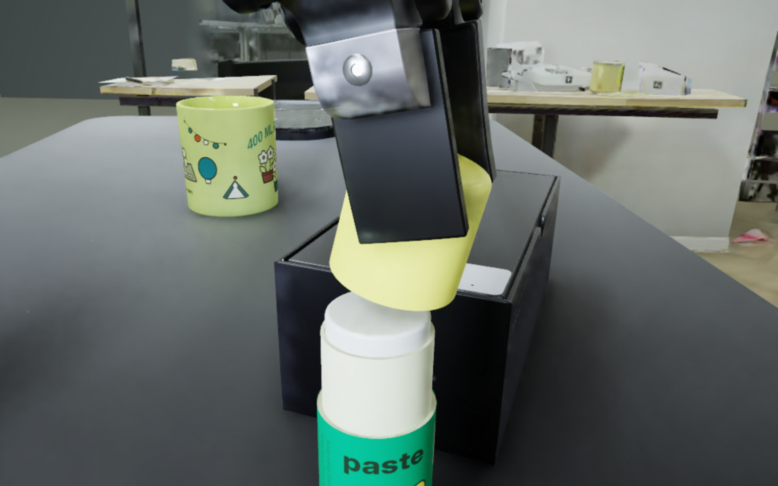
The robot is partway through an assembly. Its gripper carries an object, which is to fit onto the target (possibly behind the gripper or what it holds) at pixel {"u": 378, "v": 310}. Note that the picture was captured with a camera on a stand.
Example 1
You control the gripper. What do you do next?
Swing the object's back end 13.1 deg to the left and 3.7 deg away from the viewer, pivoting on its lower end. Shift the object 3.4 mm to the left and 4.6 mm toward the viewer. Then guide it straight on.
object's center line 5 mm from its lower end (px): (398, 256)
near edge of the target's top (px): (376, 337)
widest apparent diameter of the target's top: 107 px
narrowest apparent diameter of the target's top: 50 px
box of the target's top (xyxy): [324, 286, 431, 337]
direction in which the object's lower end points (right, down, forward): [-0.24, 0.88, 0.41]
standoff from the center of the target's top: 7.0 mm
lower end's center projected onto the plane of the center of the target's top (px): (392, 301)
